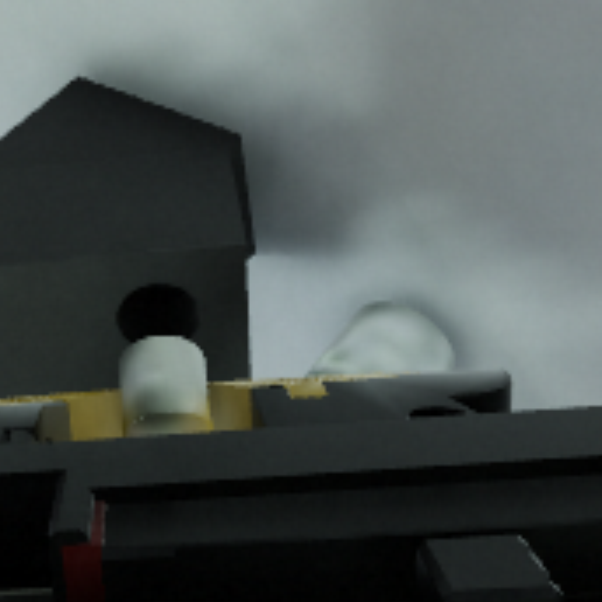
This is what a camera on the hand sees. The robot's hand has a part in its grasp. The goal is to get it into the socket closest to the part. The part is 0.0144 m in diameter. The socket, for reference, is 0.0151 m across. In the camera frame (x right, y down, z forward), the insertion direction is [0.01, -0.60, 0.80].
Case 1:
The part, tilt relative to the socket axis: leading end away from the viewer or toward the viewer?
toward
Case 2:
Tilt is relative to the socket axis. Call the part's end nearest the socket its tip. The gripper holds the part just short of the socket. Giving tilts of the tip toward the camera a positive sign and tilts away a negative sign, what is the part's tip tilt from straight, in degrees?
+14°
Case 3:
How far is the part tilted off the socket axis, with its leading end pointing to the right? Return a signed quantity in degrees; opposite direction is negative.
-1
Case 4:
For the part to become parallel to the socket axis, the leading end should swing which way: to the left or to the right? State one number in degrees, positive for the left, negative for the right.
-1
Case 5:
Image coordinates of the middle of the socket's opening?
(158, 318)
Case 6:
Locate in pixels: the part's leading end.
(161, 359)
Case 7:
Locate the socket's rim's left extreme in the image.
(116, 320)
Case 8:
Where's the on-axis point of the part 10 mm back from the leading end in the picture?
(165, 409)
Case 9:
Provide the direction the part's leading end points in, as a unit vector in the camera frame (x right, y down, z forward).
[-0.03, -0.78, 0.63]
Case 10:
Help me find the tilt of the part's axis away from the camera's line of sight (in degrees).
54
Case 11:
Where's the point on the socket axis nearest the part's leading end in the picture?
(161, 366)
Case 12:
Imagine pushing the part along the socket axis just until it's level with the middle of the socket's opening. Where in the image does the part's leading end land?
(158, 311)
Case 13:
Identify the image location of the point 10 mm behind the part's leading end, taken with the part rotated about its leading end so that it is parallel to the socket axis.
(163, 399)
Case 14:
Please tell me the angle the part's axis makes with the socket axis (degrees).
14
